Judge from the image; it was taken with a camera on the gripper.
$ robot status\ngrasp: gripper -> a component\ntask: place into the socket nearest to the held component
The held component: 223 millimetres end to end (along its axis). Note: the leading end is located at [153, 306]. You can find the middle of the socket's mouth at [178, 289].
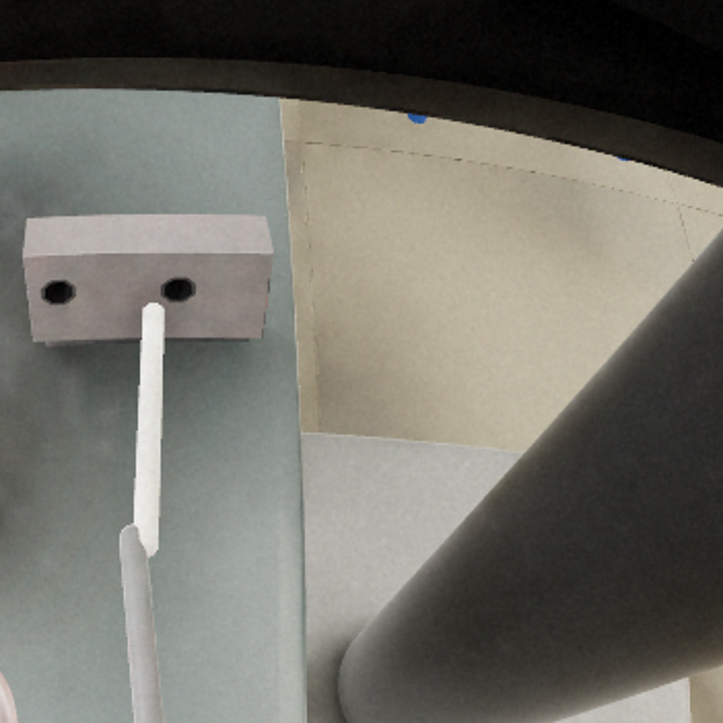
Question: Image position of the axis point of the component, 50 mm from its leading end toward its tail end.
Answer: [161, 425]

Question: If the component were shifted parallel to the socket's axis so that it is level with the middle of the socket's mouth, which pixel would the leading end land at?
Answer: [151, 282]

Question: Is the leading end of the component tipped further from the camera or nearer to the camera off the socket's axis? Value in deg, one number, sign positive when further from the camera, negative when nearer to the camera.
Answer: 1

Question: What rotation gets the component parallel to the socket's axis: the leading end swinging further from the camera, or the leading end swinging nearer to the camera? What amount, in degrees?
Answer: nearer, 1 degree

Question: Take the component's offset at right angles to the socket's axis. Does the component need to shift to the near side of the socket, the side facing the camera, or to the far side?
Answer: far

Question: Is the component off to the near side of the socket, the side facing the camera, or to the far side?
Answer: near
